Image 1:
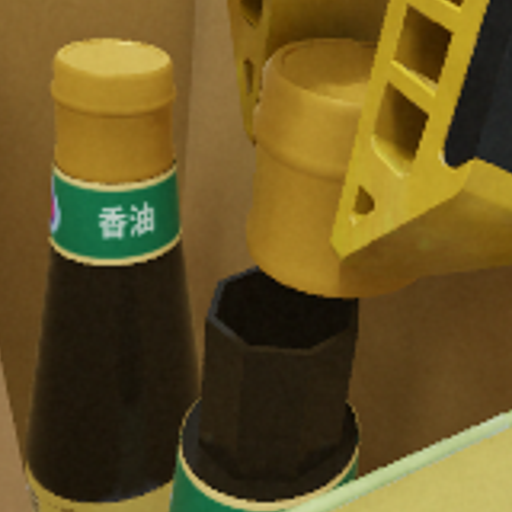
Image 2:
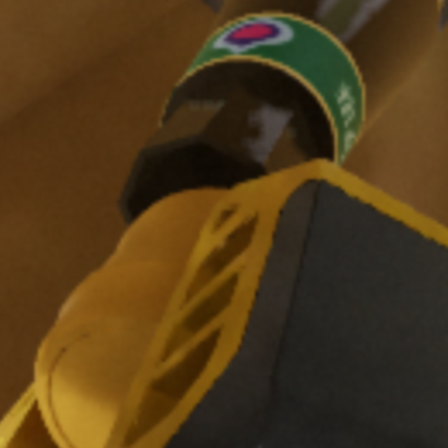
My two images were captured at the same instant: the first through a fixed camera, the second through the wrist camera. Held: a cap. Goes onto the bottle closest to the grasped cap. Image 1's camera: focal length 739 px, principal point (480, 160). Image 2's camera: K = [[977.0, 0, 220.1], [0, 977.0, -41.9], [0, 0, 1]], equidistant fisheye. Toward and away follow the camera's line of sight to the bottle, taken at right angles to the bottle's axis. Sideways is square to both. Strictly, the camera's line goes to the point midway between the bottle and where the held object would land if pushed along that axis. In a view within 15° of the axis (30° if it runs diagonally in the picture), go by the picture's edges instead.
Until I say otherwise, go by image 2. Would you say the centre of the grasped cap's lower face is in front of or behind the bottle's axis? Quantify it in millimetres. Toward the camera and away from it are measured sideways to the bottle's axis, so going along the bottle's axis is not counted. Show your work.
Image 2: leading end at (224, 288), bottle at (200, 215)
Image 1: leading end at (341, 241), bottle at (287, 304)
Let g be the gap along the axis, d the offset away from image 2's camera, and s the offset to the right in image 2
s ≈ 9.2 mm
In image 2 it looks 7.1 mm out along the axis: 0.51 g + 0.86 d - 0.05 s = 7.1
In image 1 it looks 11.9 mm out along the axis: 0.79 g - 0.48 d + 0.37 s = 11.9
Solving: g = 11.8 mm, d = 1.8 mm
Answer: Behind, 1.8 mm
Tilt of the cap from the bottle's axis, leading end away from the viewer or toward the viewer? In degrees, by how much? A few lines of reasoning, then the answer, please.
Leading end at (224, 288)
10 mm back along its center line: (204, 321)
If it were straight, that would be at (205, 321)
The difference has a component of 0.8 px away from the viewer
At about 5.64 px/mm, that's 0.8 / 5.64 = 0.1 mm
Its back end leans asin(0.1 / 10) = 1° that way, so its leading end points toward the viewer
Answer: Toward, 1°
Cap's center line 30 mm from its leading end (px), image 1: (361, 91)
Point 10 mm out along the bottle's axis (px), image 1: (292, 259)
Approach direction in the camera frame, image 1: [-0.19, 0.89, 0.41]
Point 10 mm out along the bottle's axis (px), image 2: (181, 242)
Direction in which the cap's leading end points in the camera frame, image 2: [0.28, -0.19, 0.94]
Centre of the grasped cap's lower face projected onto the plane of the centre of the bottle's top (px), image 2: (243, 253)
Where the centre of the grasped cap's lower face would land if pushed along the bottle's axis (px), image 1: (334, 293)
